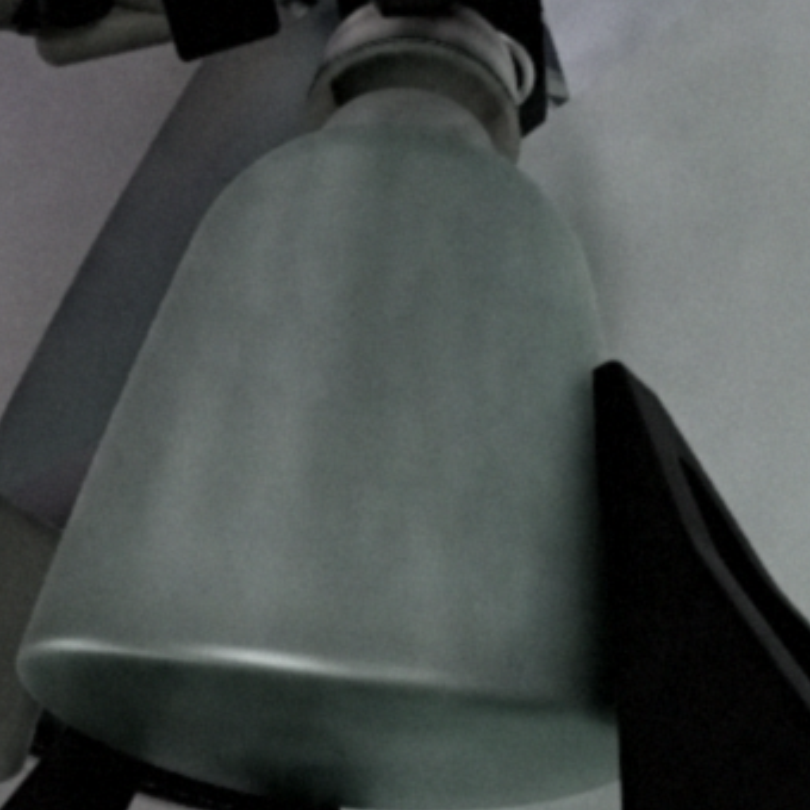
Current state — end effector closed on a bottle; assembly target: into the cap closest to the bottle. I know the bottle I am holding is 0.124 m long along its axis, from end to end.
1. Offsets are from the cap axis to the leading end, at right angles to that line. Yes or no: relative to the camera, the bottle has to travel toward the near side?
Yes
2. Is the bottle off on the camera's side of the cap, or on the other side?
the other side
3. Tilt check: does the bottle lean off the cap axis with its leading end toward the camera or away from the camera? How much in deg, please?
3° away
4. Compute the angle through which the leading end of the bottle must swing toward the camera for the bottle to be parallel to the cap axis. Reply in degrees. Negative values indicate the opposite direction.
3
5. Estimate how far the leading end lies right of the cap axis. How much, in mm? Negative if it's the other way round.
-0.3
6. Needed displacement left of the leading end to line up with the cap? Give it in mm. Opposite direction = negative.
-0.3
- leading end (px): [404, 171]
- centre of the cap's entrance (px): [409, 141]
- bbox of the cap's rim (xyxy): [309, 51, 511, 219]
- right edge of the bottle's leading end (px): [496, 183]
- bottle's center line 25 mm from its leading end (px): [395, 239]
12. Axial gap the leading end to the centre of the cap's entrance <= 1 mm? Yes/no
no
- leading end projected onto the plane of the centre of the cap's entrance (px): [406, 152]
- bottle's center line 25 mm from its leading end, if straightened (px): [394, 245]
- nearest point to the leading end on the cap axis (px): [407, 159]
